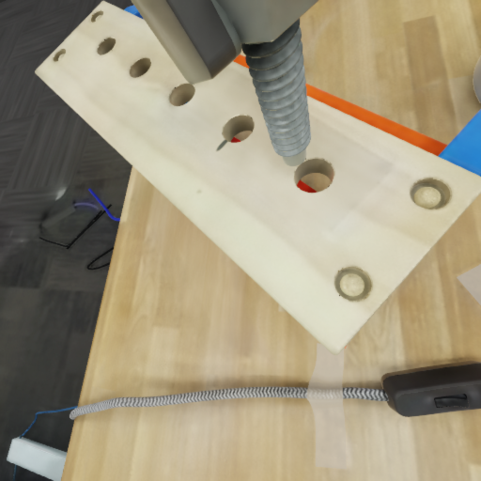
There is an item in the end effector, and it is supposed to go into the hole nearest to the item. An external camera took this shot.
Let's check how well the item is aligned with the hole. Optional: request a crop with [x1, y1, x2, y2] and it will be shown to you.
[180, 0, 390, 210]
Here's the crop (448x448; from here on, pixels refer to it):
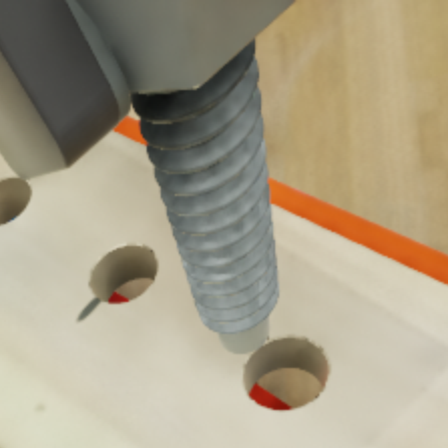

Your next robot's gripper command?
Tilt the item's top 2° right, pivoting on its leading end. Move the item 6 mm right. Then guide it straight in.
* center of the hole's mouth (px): (284, 372)
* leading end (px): (244, 334)
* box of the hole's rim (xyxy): [243, 337, 329, 409]
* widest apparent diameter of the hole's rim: 87 px
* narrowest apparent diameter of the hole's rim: 71 px
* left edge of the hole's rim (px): (242, 378)
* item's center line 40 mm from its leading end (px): (182, 31)
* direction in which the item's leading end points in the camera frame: [0.32, 0.31, 0.89]
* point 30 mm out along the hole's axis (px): (282, 238)
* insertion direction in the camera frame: [0.28, 0.29, 0.92]
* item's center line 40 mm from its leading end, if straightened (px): (204, 33)
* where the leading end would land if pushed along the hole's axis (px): (251, 382)
